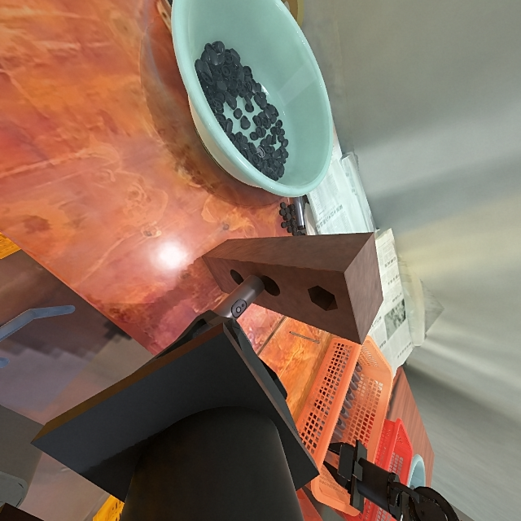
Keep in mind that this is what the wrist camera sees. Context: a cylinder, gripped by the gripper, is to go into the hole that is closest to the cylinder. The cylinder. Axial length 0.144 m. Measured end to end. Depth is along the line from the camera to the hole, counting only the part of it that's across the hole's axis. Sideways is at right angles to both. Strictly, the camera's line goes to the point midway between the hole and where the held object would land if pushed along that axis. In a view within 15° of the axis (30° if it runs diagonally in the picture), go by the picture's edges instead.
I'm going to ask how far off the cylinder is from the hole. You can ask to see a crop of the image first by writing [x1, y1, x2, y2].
[190, 230, 290, 330]
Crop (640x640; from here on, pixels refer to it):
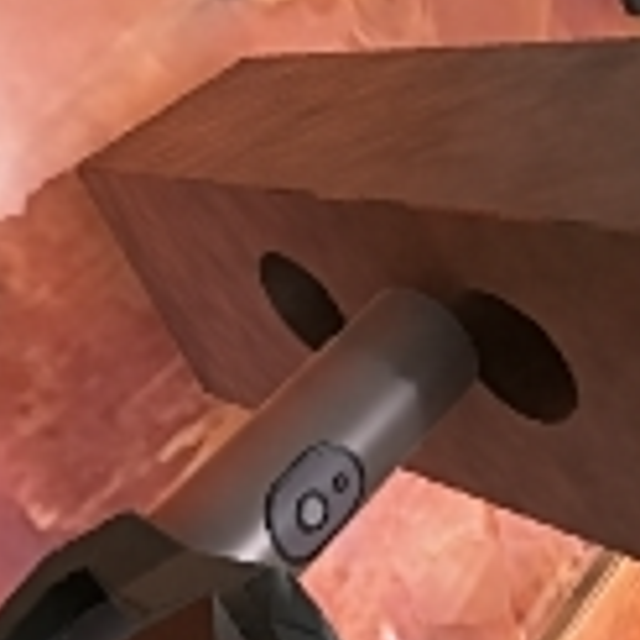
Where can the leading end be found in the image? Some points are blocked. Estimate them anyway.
(425,340)
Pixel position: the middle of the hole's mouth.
(511,358)
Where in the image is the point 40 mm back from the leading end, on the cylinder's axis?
(270,500)
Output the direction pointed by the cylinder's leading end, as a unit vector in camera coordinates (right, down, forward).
[0.58, -0.53, 0.62]
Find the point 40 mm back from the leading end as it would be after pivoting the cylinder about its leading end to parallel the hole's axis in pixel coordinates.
(253,495)
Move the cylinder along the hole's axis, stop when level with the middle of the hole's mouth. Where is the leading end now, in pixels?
(443,323)
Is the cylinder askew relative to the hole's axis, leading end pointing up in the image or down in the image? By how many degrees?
up, 3°
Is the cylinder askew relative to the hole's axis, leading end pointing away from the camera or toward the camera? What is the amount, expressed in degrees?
away, 6°
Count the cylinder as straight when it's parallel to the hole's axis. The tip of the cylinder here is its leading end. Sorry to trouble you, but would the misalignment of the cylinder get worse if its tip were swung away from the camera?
Yes
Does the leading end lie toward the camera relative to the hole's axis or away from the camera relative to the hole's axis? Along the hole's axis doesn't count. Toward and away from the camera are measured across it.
away
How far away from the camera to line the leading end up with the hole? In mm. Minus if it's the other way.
-9.7
